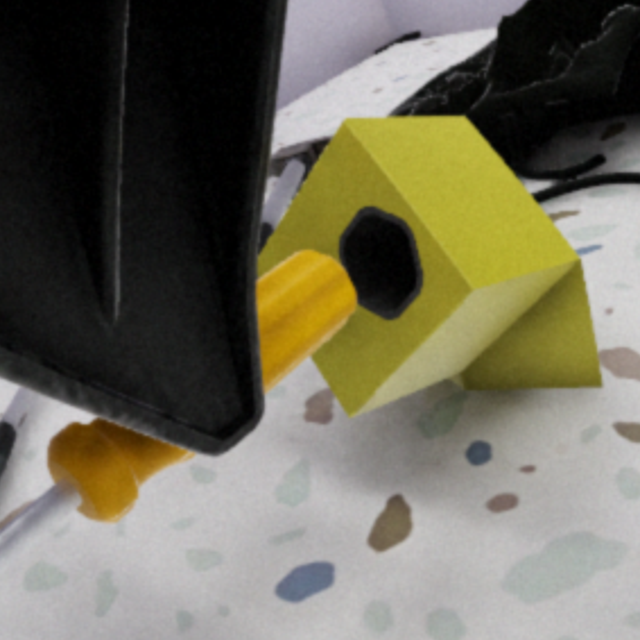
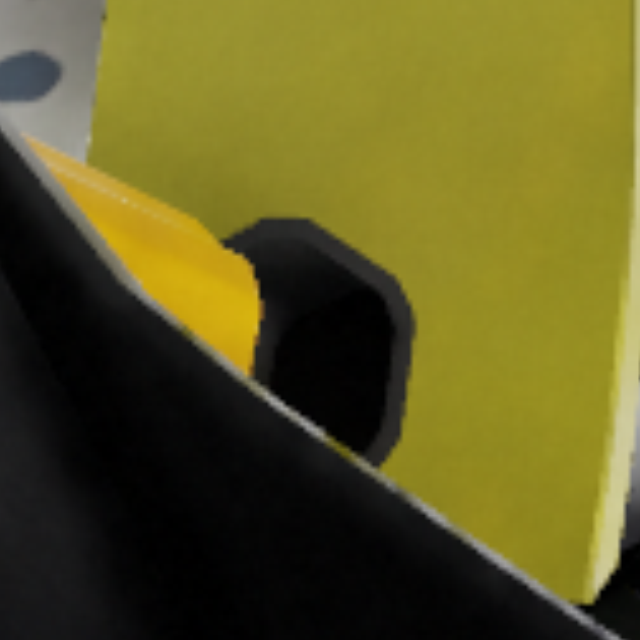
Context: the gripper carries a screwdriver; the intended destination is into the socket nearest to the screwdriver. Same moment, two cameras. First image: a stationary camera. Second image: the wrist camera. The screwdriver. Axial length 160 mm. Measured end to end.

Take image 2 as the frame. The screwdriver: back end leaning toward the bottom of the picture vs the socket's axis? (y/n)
No

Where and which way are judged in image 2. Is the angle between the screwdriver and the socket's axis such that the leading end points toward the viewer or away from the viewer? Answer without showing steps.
Toward

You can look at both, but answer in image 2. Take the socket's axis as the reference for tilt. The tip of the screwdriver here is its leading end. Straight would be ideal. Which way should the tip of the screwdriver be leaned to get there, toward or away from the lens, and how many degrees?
Away from the lens, 18°

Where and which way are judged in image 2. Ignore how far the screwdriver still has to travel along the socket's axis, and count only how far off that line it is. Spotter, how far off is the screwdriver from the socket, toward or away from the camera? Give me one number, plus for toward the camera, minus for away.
-2.1 mm

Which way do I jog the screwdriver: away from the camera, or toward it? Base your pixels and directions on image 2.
toward
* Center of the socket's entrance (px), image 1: (378, 263)
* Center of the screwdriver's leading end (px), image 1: (325, 285)
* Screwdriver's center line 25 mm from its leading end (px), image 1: (246, 347)
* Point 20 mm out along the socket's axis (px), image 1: (312, 278)
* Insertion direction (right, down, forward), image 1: [0.75, -0.28, 0.59]
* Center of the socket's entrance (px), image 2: (268, 368)
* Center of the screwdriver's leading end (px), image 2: (171, 344)
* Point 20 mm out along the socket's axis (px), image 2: (186, 347)
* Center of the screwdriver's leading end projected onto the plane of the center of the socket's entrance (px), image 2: (245, 363)
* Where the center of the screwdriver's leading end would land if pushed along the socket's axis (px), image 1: (383, 271)

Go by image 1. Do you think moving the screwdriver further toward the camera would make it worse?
Yes

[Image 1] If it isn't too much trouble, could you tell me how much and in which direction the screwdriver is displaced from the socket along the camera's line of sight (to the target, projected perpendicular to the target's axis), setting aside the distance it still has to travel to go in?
0.8 mm toward the camera

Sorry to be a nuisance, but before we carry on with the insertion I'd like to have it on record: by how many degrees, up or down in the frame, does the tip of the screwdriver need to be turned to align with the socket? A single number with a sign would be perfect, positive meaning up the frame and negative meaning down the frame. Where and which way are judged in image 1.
-18°

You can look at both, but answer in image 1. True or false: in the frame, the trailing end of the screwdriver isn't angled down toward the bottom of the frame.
False
